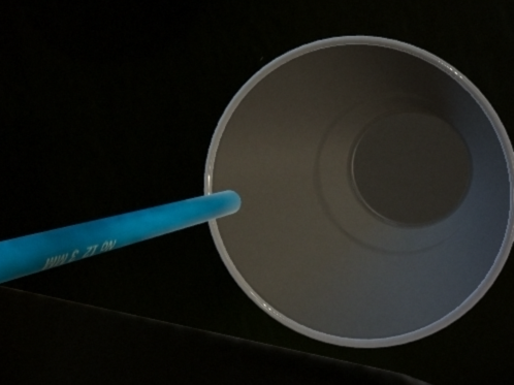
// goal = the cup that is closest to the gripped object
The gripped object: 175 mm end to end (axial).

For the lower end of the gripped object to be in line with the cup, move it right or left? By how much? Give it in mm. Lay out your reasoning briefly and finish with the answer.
Leading end at (230,201), cup at (350,192)
Gap along the axis ≈ 22.7 mm
Pushed straight in, it lands at (250,196)
Its miss has a component of 100.9 px left
Scale that way ≈ 3.11 px/mm
Offset = 100.9 / 3.11 = 32.4 mm
Final answer: 32.4 mm right
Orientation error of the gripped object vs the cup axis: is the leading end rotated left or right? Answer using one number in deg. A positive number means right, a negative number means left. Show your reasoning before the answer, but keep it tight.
Leading end at (230,201)
50 mm back along its center line: (168,218)
If it were straight, that would be at (176,217)
The difference has a component of 8.2 px left
At about 3.68 px/mm, that's 8.2 / 3.68 = 2.2 mm
Its rear end leans asin(2.2 / 50) = 3° that way, so its leading end points right
Final answer: 3
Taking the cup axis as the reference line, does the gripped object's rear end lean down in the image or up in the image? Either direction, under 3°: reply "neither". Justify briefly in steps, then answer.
Leading end at (230,201)
50 mm back along its center line: (168,218)
If it were straight, that would be at (176,217)
The difference has a component of 1.3 px down in the image
At about 3.9 px/mm, that's 1.3 / 3.9 = 0.3 mm
Its rear end leans asin(0.3 / 50) = 0° that way
Final answer: neither
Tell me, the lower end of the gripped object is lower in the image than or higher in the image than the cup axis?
Lower
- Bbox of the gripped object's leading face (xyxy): [219, 190, 242, 213]
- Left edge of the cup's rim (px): (208,188)
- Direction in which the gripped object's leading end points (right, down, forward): [0.43, -0.02, 0.90]
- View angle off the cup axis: 10°
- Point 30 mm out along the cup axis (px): (334,199)
